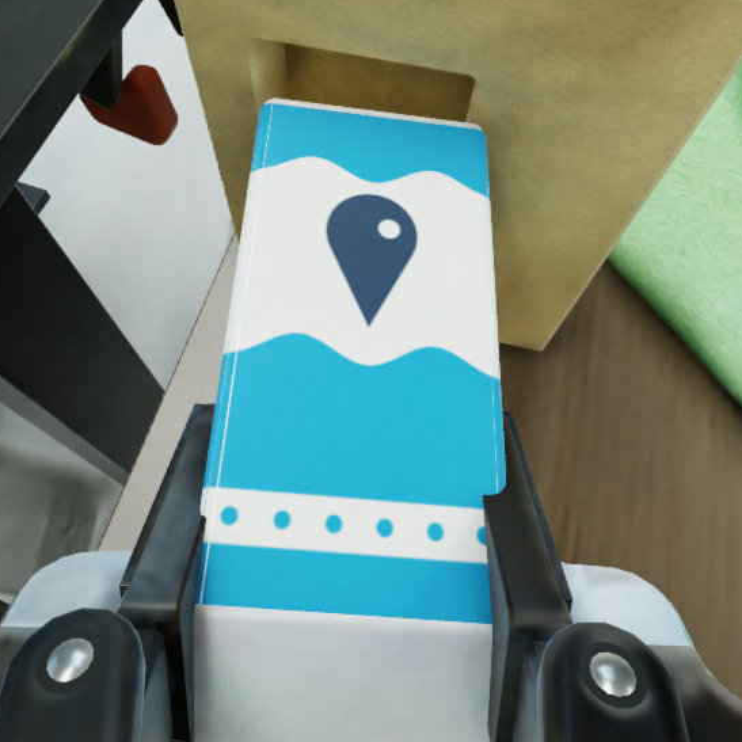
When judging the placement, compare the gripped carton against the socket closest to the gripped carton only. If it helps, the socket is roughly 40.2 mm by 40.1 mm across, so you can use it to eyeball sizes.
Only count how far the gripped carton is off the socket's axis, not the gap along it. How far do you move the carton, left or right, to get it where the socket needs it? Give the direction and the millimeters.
2.5 mm left

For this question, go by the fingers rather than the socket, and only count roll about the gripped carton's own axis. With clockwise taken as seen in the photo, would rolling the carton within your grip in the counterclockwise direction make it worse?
No

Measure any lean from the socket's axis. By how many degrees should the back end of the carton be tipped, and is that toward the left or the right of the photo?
10°, toward the left.

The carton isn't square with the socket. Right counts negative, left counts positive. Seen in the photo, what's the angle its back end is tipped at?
-10°

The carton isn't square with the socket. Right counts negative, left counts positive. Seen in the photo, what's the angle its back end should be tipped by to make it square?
10°

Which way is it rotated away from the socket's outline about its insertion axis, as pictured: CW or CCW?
CW

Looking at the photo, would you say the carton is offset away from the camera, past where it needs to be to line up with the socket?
Yes

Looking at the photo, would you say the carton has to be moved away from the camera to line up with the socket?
No
